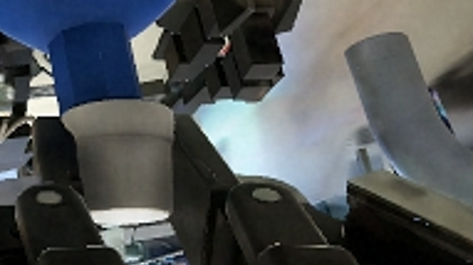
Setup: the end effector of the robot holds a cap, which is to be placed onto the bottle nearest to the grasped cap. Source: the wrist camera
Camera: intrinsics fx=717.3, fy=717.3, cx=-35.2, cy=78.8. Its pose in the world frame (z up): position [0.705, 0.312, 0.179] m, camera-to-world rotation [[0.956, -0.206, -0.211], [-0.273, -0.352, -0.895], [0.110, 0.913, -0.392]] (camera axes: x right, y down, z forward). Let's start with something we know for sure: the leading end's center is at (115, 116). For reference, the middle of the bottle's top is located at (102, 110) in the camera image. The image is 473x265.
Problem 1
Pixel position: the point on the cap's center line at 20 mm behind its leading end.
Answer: (121, 203)
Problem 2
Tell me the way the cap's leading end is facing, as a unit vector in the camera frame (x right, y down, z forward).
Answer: [0.01, -0.94, 0.35]
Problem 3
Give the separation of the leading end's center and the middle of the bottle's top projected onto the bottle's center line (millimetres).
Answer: 3.3 mm
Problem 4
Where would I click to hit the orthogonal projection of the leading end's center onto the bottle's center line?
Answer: (104, 123)
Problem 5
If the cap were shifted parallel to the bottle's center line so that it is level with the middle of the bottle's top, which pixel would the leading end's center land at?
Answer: (113, 103)
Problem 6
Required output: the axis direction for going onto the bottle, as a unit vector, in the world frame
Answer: [0.00, 0.00, -1.00]
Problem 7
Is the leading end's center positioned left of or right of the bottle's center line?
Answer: Right
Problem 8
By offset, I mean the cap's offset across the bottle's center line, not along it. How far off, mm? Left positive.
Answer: -2.8 mm
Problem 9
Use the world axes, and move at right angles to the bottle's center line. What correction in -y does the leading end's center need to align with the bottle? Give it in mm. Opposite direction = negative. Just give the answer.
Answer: 3.6
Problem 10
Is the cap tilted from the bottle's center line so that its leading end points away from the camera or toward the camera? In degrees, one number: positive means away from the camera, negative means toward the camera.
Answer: -1
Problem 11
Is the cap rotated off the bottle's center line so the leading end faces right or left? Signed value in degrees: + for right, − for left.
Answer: 7
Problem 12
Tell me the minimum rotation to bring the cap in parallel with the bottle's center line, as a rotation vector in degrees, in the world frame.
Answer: [-1, 7, 0]
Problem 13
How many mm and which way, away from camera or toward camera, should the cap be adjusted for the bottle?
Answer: 3.7 mm away from the camera.
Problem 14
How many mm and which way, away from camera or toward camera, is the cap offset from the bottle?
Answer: 3.7 mm toward the camera.
